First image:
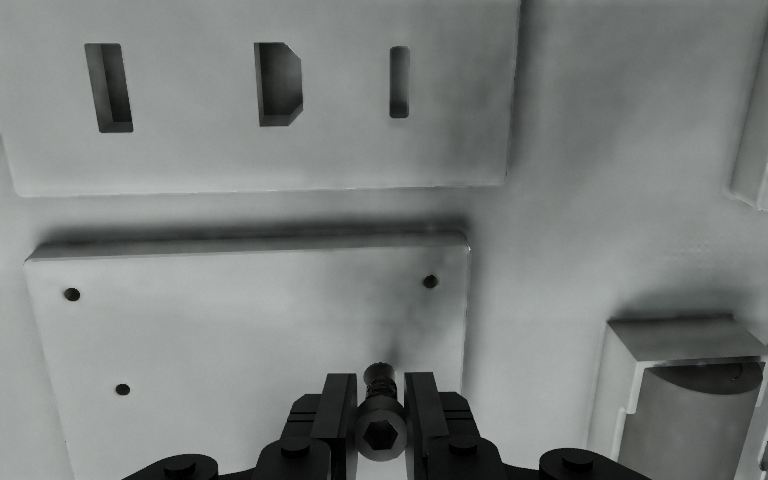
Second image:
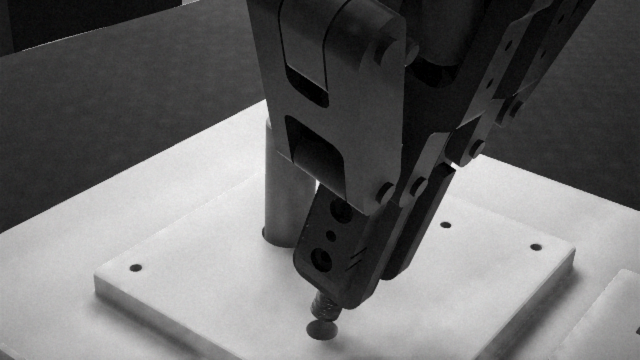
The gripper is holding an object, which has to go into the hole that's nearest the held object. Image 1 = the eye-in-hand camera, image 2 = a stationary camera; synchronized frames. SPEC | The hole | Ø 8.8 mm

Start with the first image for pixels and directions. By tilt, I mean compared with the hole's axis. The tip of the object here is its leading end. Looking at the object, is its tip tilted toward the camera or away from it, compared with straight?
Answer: away
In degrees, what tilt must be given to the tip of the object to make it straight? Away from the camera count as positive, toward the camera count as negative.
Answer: -16°
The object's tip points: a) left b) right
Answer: b
